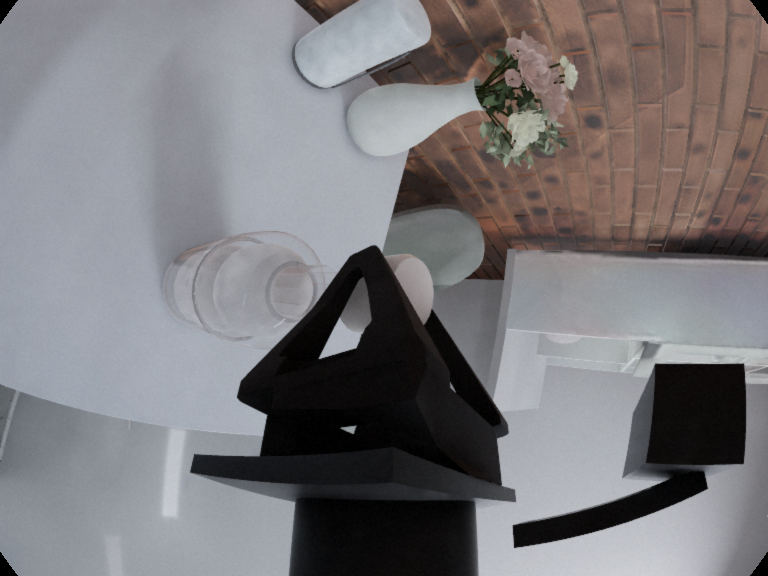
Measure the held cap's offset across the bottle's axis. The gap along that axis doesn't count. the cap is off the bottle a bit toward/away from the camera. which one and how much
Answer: away, 4 mm
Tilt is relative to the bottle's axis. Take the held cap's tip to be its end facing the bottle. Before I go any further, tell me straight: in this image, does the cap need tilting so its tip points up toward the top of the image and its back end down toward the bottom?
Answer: Yes
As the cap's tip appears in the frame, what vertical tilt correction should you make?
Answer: Tip tilted up
